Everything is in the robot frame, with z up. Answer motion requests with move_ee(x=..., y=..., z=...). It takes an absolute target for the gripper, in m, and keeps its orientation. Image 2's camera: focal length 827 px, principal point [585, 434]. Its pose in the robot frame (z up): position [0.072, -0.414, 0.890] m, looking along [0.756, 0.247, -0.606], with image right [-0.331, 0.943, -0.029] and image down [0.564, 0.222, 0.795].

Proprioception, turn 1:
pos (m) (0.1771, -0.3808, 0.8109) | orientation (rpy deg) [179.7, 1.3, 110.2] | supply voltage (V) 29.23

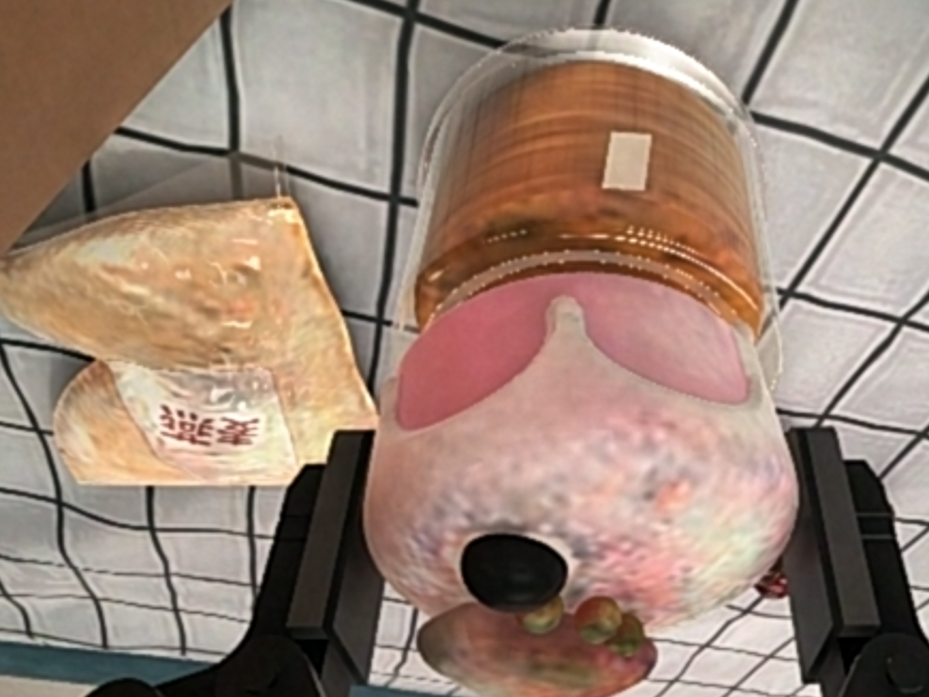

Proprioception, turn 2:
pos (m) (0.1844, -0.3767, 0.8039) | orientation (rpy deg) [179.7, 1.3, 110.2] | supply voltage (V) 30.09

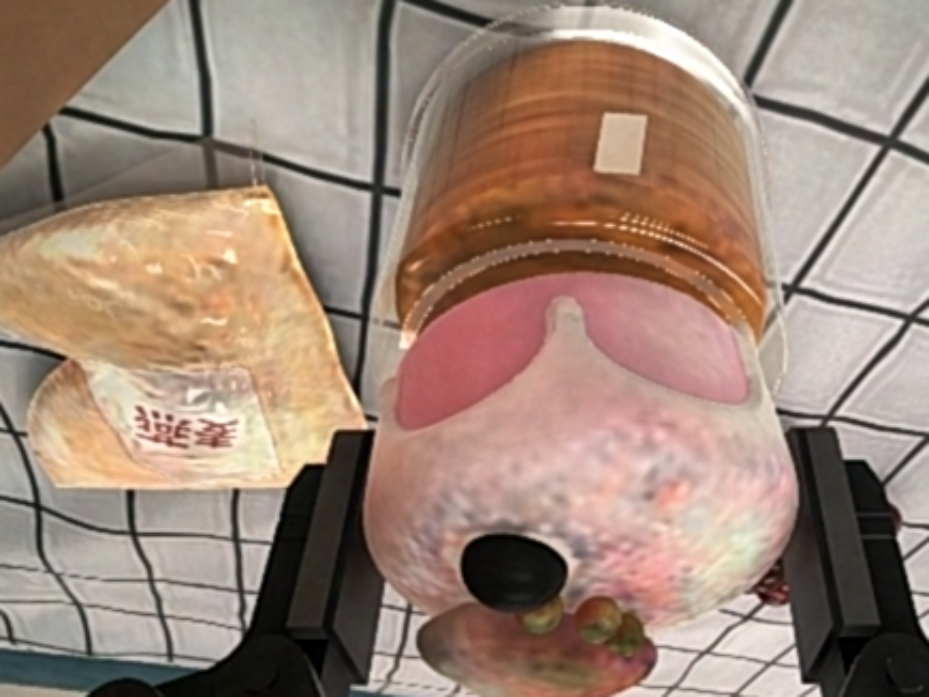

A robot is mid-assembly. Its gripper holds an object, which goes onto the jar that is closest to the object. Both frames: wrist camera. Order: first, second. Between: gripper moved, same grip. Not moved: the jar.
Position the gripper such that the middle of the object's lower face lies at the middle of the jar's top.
move_ee(x=0.1887, y=-0.3757, z=0.7974)
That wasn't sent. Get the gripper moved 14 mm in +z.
move_ee(x=0.1844, y=-0.3767, z=0.8179)
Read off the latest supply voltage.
30.09 V
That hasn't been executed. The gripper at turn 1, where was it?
(0.1771, -0.3808, 0.8109)
